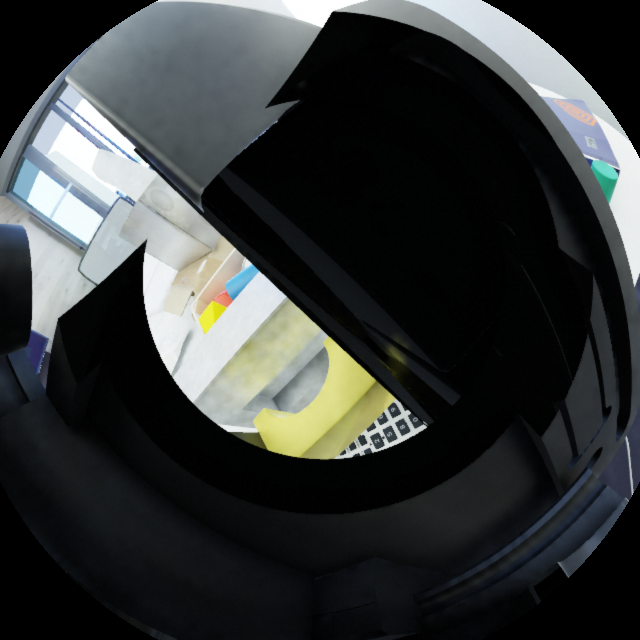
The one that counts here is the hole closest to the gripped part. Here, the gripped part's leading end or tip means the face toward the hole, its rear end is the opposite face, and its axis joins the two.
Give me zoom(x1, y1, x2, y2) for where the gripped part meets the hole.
zoom(190, 280, 410, 500)
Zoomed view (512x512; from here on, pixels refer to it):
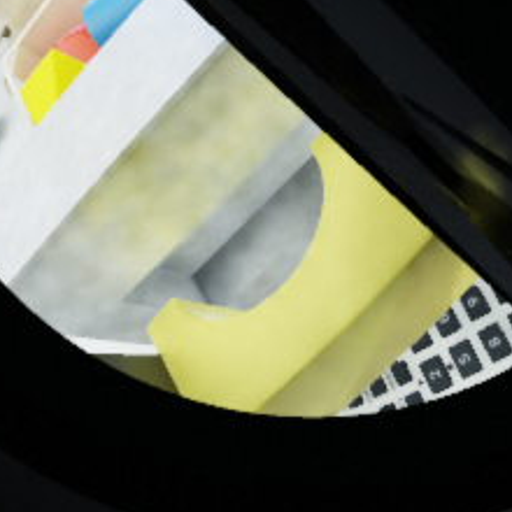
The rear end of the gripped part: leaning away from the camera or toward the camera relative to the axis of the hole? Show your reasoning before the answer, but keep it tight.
If it were straight, the gripped part would be seen about 62° from end-on
It's seen about 56° from end-on
Its rear end leans 62 - 56 = 6° toward the camera, so its leading end points away from the camera
=> Toward
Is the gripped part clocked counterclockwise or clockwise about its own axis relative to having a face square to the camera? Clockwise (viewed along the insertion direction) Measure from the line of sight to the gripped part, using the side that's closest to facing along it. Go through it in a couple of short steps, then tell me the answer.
Across its leading end, its midline runs from (196, 334) to (379, 130)
Square to the camera, that would run from (163, 322) to (398, 156)
So it's rolled about 22° counterclockwise
=> Counterclockwise
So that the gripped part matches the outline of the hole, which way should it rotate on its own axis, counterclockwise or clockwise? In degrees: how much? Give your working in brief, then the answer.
Across its leading end, its midline runs from (196, 334) to (379, 130)
Matched to the hole, that would run from (189, 333) to (384, 134)
So it's rolled about 4° counterclockwise
=> 4° clockwise
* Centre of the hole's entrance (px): (266, 218)
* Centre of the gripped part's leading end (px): (282, 241)
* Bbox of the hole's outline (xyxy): [120, 79, 399, 316]
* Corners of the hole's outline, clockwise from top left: (338, 79), (399, 137), (215, 316), (120, 301)
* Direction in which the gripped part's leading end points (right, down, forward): [-0.51, -0.52, 0.69]
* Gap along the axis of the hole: 6.5 mm
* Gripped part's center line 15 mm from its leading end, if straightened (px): (323, 297)
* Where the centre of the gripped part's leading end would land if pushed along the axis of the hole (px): (265, 218)
